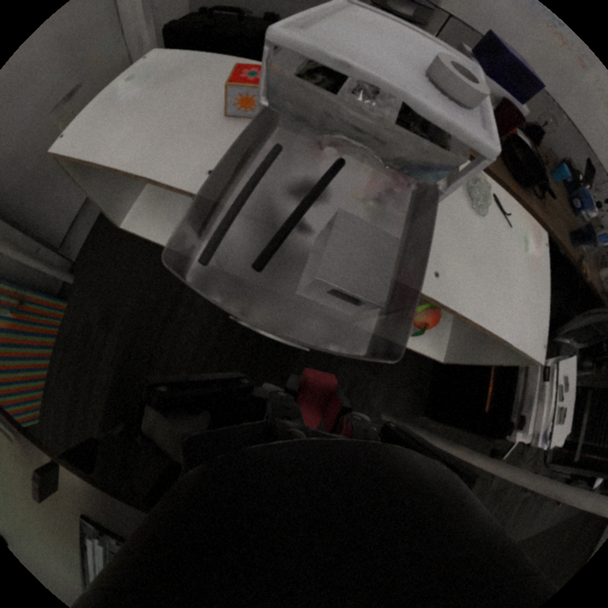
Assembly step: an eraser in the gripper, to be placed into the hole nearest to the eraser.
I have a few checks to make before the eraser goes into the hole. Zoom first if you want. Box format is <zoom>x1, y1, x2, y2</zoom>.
<zoom>220, 230, 440, 450</zoom>
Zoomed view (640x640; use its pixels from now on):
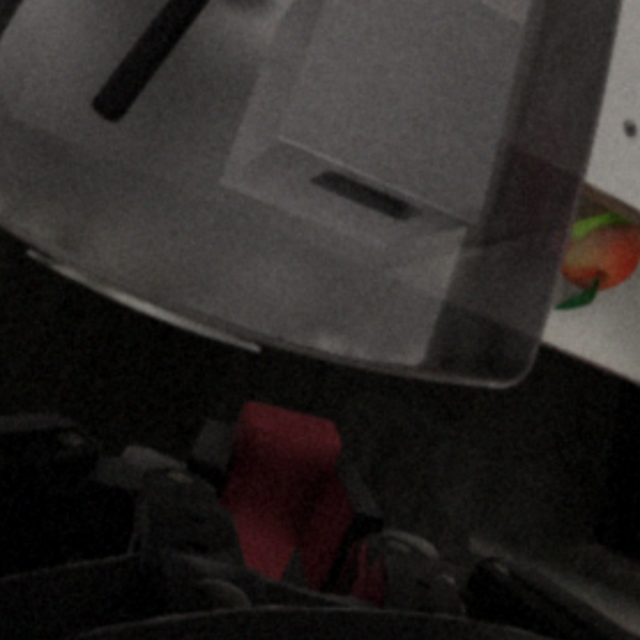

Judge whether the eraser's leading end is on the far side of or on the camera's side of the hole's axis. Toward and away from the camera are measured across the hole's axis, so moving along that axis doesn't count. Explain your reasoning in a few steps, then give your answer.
Leading end at x=295, y=420, hole at x=367, y=197
Gap along the axis ≈ 50.3 mm
Pushed straight in, it lands at x=365, y=206
Its miss has a component of 9.6 px away from the camera
Scale that way ≈ 1.25 px/mm
Offset = 9.6 / 1.25 = 7.7 mm
Answer: far side

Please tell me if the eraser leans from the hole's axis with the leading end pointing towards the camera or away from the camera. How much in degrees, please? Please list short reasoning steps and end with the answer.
If it were straight, the eraser would be seen about 91° from end-on
It's seen about 116° from end-on
Its rear end leans 116 - 91 = 25° away from the camera, so its leading end points towards the camera
Answer: 25° towards

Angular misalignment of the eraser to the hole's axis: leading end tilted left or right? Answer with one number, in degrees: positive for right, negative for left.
3

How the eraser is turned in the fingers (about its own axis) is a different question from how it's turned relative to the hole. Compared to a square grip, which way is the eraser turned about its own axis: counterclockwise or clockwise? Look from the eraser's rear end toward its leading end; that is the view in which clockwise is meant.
clockwise
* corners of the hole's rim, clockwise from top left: x=307, y=181, x=329, y=169, x=430, y=213, x=401, y=221
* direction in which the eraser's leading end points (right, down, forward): [0.32, -0.92, -0.23]
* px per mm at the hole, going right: 4.6
